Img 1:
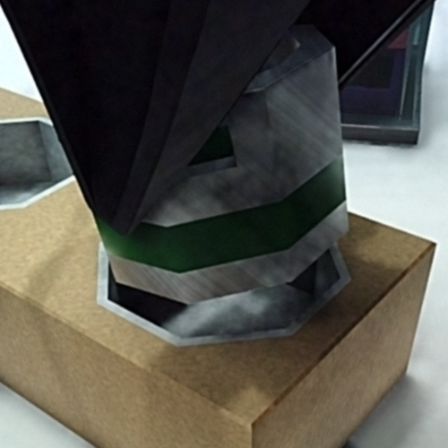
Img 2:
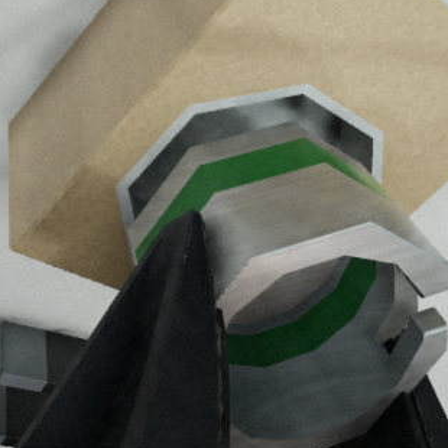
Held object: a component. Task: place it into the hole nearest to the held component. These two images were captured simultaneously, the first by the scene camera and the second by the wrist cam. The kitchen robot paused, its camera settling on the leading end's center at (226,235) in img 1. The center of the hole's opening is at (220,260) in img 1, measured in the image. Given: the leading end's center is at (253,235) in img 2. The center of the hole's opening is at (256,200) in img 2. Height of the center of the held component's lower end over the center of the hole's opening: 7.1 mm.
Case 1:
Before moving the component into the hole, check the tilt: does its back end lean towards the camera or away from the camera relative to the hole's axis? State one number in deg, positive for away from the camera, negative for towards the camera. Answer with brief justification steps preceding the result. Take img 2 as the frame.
Leading end at (253,235)
30 mm back along its center line: (321,353)
If it were straight, that would be at (301,380)
The difference has a component of 15.2 px towards the camera
At about 3.96 px/mm, that's 15.2 / 3.96 = 3.8 mm
Its back end leans asin(3.8 / 30) = 7° that way, so its leading end points away from the camera
=> -7
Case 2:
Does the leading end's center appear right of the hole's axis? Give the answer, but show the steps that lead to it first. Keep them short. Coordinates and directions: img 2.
Leading end at (253,235), hole at (256,200)
Gap along the axis ≈ 7.1 mm
Pushed straight in, it lands at (244,207)
Its miss has a component of 13.9 px left
Scale that way ≈ 5.59 px/mm
Offset = 13.9 / 5.59 = 2.5 mm
=> No
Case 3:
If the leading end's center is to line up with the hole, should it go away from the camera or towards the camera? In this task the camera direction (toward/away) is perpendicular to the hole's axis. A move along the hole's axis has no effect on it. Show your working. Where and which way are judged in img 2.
Img 2: leading end at (253,235), hole at (256,200)
Img 1: leading end at (226,235), hole at (220,260)
Let g be the gap along the axis, d the offset away from img 2's camera, and s the offset to the right in img 2
s ≈ -2.5 mm
In img 2 it looks 5.5 mm out along the axis: 0.71 g + 0.71 d + 0.01 s = 5.5
In img 1 it looks 1.4 mm across the axis (right is positive): 0.97 d - 0.26 s = 1.4
Solving: g = 7.0 mm, d = 0.8 mm
=> Towards
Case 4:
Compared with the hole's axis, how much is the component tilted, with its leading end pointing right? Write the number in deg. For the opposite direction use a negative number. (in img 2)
-8
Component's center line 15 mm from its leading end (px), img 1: (210,156)
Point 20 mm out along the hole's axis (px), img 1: (216,164)
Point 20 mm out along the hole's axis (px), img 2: (285,283)
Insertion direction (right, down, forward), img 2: [-0.25, -0.60, 0.76]
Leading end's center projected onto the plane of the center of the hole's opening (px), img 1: (227,267)
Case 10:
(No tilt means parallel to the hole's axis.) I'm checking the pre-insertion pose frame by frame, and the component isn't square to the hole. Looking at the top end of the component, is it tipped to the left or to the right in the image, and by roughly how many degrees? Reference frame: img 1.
To the left, about 9°
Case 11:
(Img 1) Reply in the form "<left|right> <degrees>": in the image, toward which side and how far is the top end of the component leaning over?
left 9
